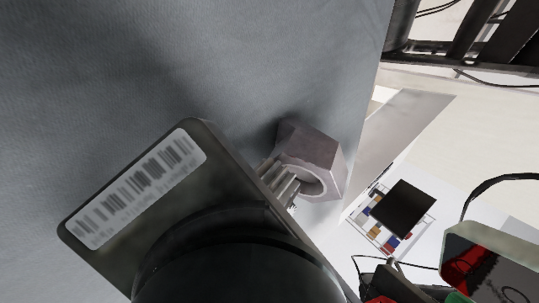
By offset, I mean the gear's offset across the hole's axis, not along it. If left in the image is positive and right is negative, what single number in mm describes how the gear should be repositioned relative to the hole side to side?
-18 mm
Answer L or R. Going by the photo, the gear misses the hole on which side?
L
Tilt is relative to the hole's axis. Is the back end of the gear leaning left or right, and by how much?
Left, 11°
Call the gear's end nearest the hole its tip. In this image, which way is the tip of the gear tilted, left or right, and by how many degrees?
Right, 11 degrees
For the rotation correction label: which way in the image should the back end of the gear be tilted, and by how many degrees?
Right, 11°
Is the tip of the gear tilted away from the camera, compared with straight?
Yes
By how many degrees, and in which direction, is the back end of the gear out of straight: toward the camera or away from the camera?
5°, toward the camera
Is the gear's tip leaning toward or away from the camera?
It's leaning away from the camera.
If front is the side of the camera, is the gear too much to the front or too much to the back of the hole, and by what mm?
Too much to the front, 7 mm.
